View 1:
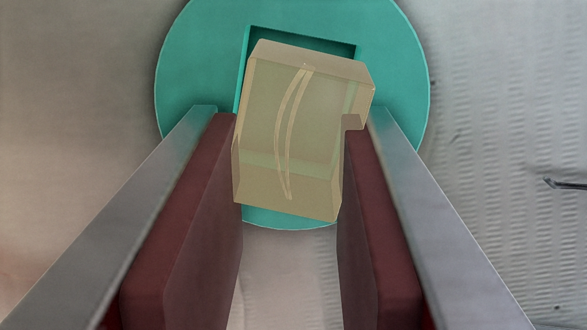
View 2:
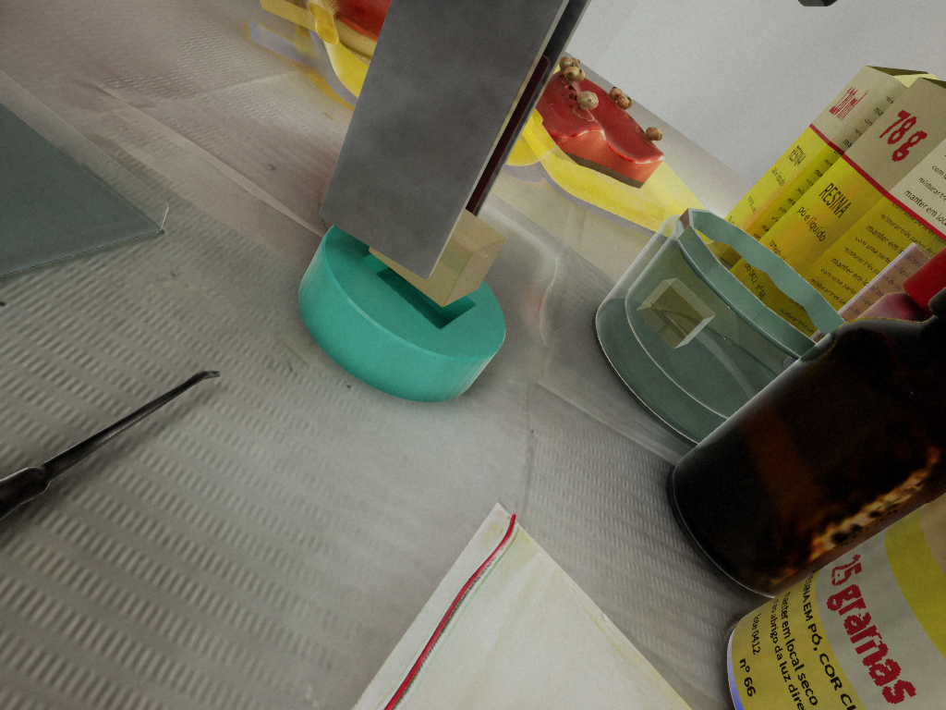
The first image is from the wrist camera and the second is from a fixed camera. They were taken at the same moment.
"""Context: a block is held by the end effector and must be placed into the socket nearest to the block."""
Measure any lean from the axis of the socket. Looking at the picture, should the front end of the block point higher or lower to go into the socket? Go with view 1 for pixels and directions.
lower
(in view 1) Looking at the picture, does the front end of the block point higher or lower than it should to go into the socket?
higher
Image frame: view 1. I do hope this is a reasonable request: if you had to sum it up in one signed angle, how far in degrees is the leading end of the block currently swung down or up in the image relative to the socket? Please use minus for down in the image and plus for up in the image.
+6°
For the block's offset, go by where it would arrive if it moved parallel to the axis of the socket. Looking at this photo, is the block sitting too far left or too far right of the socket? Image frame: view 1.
It's sitting too far right.
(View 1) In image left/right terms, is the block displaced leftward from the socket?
No
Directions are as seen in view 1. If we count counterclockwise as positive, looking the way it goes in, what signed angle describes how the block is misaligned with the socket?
-2°
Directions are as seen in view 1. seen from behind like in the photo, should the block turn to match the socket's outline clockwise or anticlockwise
anticlockwise
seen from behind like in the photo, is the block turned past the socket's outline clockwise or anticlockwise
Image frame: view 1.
clockwise
